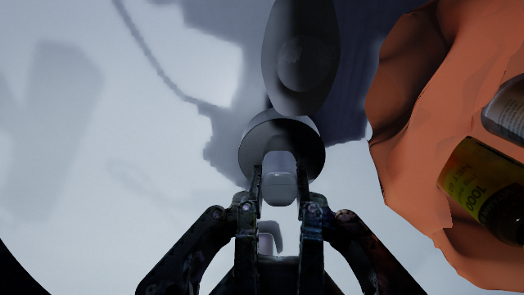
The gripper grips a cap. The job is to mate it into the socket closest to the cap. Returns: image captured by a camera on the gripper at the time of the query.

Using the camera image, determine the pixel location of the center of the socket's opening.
[281, 159]
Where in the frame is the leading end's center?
[279, 169]
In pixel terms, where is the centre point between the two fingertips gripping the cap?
[279, 173]
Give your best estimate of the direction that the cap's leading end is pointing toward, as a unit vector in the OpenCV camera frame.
[0.05, -0.71, 0.70]
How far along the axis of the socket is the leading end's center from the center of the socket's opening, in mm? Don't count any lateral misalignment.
9.7 mm
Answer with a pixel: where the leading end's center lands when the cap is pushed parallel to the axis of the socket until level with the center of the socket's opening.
[278, 163]
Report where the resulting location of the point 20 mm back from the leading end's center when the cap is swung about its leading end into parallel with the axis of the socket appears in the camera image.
[279, 184]
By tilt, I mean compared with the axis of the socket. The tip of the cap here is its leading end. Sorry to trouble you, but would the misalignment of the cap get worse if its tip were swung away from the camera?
No
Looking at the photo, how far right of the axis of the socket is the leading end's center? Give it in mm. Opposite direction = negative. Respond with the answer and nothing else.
-2.3
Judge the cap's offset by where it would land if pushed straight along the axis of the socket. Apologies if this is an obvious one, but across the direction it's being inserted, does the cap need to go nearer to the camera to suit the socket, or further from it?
nearer
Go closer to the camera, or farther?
Closer.
